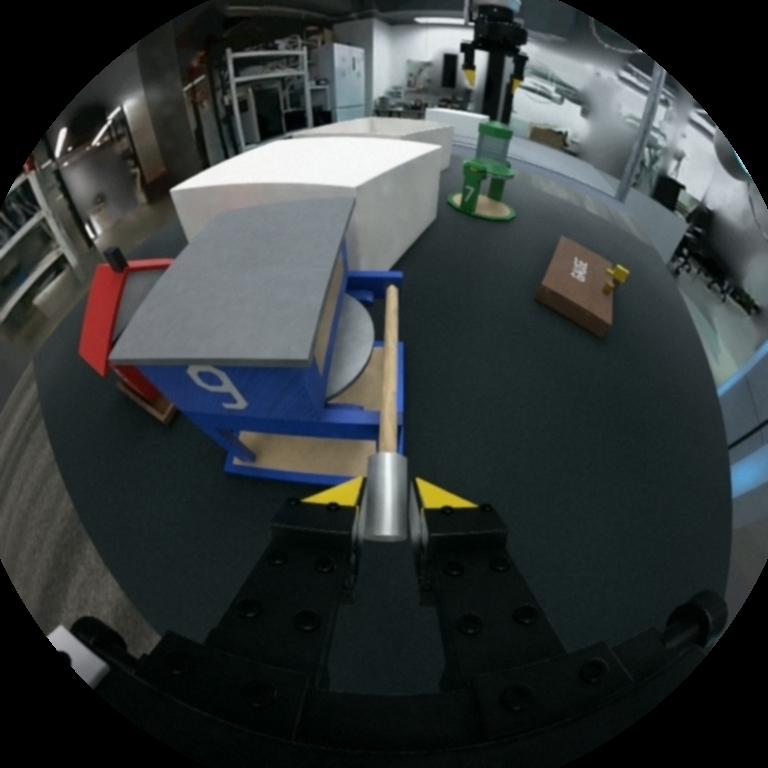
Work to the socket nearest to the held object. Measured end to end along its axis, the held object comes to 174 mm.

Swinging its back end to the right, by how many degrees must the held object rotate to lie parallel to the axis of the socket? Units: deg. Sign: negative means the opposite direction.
0
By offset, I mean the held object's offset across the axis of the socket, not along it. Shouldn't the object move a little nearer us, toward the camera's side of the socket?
No
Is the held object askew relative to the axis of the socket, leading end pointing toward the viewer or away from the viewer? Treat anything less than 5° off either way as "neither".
away
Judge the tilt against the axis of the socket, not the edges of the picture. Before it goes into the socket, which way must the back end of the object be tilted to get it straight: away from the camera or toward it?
The back end must be tilted 7° away from the camera.
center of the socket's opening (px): x=388, y=288
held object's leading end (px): x=392, y=286
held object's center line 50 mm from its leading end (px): x=391, y=328
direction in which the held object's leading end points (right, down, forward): [0.03, -0.78, 0.63]
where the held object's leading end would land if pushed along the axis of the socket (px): x=392, y=284
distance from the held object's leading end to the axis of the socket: 5.4 mm
